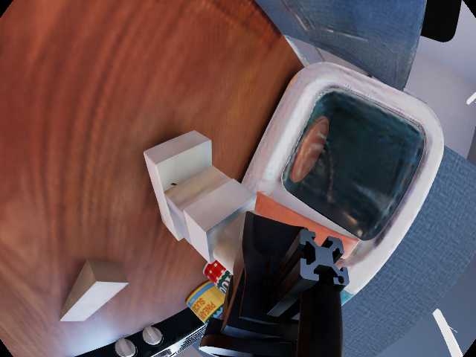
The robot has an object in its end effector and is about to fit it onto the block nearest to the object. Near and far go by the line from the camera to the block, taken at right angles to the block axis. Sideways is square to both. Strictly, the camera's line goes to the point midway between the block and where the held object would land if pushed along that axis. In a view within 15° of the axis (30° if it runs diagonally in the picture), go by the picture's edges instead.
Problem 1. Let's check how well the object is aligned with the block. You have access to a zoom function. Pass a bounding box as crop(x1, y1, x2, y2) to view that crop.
crop(180, 140, 310, 270)
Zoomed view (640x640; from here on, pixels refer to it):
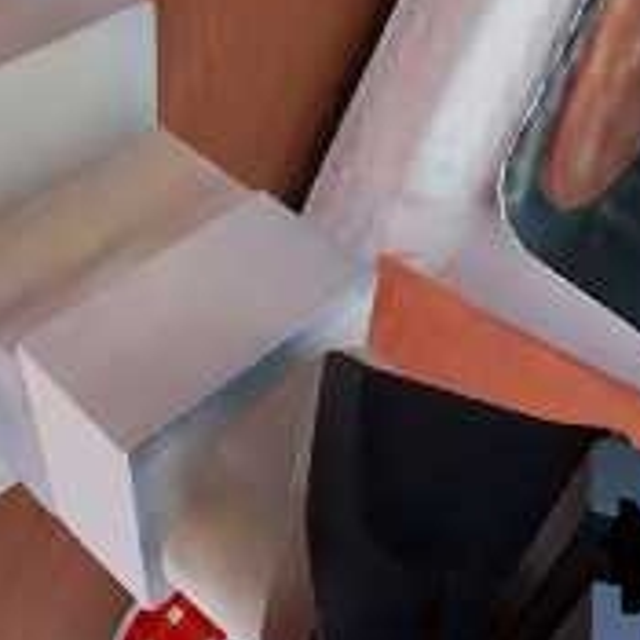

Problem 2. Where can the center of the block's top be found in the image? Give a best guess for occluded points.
(259, 456)

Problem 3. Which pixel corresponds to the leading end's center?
(274, 469)

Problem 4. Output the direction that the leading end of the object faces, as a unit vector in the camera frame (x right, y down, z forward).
[-0.72, -0.49, 0.49]

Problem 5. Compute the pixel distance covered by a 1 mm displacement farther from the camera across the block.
3.8

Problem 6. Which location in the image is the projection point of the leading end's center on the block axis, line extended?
(267, 463)

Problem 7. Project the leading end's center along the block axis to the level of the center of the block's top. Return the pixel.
(266, 462)
